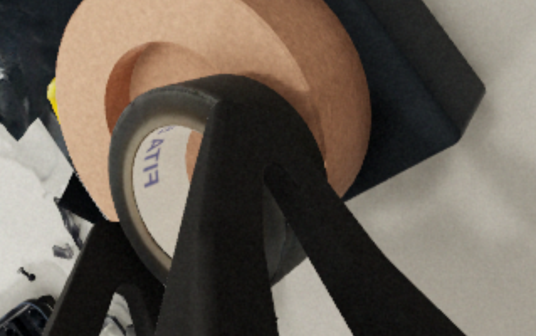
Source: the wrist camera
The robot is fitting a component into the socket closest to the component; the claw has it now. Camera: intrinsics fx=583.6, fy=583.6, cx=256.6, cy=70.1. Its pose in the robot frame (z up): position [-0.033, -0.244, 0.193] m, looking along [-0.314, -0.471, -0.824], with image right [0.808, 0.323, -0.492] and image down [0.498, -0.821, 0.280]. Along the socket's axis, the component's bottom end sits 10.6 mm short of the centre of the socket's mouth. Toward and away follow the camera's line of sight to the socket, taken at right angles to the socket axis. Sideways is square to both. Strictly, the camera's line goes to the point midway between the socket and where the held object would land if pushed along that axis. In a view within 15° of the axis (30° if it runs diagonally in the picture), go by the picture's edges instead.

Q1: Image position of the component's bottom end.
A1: (234, 180)
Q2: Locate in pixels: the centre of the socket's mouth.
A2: (172, 135)
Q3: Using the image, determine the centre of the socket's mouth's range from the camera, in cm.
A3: 16.2 cm
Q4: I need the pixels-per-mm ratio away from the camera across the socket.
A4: 2.7
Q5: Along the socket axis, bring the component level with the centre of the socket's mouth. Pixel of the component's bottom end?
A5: (256, 162)
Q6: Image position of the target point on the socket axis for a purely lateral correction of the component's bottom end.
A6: (147, 150)
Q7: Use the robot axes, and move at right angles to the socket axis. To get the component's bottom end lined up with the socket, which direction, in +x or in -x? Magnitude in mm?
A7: -x, 25.0 mm
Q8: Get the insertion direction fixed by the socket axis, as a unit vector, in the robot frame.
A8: [0.00, 0.00, -1.00]
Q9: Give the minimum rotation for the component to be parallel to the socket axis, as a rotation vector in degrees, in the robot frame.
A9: [3, 7, 0]
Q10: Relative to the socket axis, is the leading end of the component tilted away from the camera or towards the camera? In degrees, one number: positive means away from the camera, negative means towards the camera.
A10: 0
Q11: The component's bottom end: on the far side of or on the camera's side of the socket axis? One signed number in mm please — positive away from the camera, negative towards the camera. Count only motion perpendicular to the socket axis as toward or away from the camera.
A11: -18.8
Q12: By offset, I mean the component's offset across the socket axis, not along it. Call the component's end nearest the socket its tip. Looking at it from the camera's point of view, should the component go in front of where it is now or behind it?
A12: behind
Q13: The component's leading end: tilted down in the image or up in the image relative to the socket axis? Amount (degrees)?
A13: Down, 8°
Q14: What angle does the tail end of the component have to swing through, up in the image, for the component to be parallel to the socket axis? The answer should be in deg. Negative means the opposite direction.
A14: -8
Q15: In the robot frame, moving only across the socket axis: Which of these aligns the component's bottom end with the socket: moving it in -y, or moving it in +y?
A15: -y
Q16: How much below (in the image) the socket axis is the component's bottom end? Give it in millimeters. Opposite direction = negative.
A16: +18.5
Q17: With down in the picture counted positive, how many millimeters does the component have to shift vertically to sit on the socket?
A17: -18.5 mm
